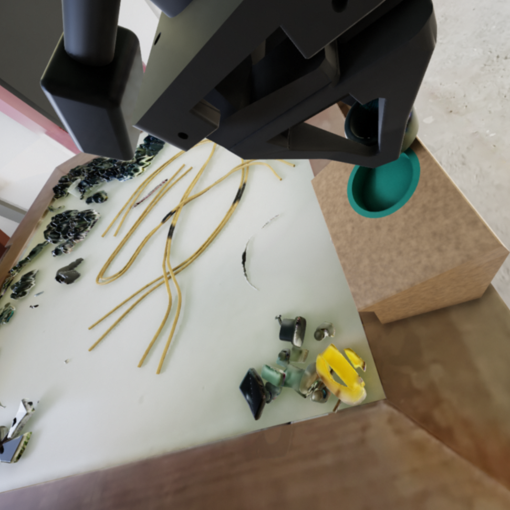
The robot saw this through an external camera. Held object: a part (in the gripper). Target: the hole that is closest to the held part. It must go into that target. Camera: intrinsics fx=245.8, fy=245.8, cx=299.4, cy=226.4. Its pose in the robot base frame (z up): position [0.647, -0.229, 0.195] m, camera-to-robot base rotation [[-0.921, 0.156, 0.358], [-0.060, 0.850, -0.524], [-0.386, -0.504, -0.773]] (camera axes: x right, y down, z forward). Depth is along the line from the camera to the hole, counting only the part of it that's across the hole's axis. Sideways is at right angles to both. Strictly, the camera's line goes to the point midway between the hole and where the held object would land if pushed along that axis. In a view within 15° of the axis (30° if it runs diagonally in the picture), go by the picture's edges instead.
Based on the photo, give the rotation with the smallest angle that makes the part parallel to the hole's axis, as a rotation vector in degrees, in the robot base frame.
[0, 10, -2]

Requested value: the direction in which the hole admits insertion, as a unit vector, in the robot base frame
[-0.40, -0.20, -0.90]

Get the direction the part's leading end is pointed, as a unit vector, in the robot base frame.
[-0.22, -0.21, -0.95]

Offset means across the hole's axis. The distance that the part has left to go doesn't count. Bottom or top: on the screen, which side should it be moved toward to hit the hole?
bottom

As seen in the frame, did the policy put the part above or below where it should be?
Above

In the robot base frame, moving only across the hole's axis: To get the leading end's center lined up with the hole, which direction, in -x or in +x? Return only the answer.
+x

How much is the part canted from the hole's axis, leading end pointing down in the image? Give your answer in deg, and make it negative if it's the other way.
+9

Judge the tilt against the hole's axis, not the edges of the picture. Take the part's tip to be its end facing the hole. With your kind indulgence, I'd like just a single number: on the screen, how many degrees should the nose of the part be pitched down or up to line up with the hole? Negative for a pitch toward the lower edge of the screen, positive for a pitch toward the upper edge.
+9°

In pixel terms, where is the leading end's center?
[384, 134]

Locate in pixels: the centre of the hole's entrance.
[379, 180]

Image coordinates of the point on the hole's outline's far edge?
[361, 163]

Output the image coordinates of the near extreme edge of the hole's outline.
[400, 199]

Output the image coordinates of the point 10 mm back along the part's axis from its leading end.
[378, 123]

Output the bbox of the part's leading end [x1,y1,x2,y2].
[354, 105, 419, 163]

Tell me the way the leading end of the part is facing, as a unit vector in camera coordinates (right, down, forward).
[0.59, 0.26, 0.77]

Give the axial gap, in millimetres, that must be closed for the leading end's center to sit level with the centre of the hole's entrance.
5.2 mm

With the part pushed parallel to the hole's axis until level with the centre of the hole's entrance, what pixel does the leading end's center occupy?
[389, 138]

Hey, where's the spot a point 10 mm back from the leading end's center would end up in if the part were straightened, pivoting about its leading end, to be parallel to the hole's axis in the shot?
[375, 125]
